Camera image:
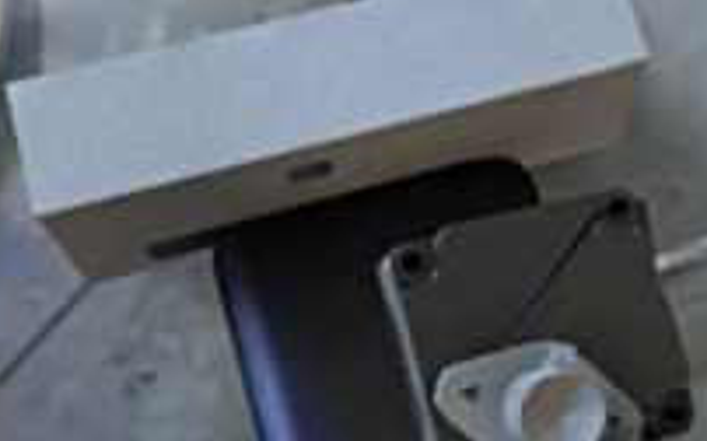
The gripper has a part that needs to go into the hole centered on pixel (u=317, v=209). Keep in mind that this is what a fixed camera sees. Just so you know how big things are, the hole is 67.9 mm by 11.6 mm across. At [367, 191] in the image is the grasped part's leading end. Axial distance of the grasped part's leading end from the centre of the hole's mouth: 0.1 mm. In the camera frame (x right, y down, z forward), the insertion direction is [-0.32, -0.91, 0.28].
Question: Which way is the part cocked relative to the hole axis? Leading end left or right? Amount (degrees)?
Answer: left, 0.1°
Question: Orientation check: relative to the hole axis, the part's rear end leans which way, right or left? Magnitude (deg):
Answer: right, 0.1°
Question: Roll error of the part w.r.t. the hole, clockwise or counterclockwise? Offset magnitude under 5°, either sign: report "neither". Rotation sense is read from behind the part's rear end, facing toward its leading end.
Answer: neither
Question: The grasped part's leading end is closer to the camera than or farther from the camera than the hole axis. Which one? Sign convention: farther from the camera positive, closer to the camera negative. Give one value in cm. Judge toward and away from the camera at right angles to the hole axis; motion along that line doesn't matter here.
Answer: -0.26
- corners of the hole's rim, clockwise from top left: [141, 246], [482, 155], [480, 174], [151, 263]
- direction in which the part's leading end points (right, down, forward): [-0.32, -0.90, 0.30]
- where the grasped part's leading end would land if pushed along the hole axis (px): [367, 190]
